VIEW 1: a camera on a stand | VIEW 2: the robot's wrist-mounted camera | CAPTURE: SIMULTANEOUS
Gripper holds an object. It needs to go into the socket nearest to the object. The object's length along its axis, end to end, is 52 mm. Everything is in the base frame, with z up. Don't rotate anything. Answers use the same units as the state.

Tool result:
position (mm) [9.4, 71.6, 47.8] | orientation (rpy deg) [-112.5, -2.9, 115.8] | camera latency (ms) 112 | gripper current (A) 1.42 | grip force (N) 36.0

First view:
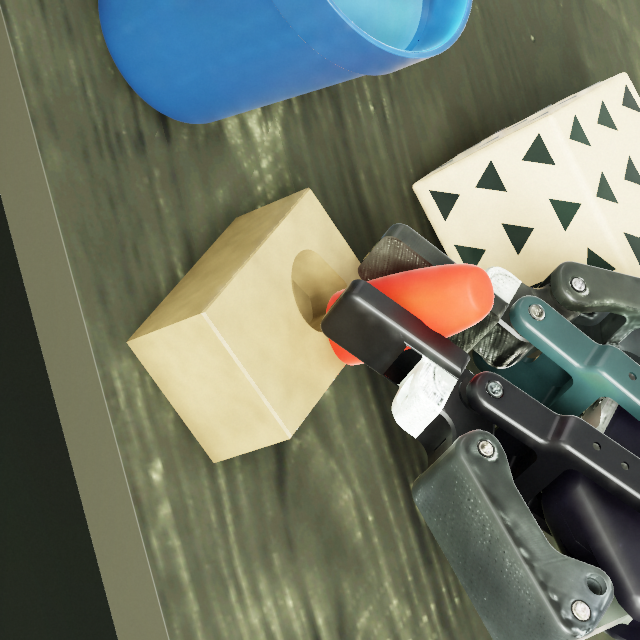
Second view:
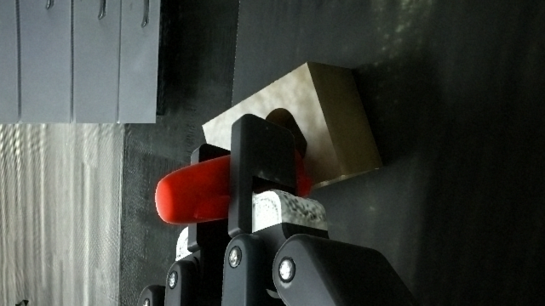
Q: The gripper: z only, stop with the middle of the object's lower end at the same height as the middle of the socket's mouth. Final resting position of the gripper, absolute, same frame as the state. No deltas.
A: [9.4, 71.6, 46.7]
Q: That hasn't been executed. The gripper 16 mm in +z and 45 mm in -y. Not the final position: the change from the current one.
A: [0.0, -45.0, 16.0]
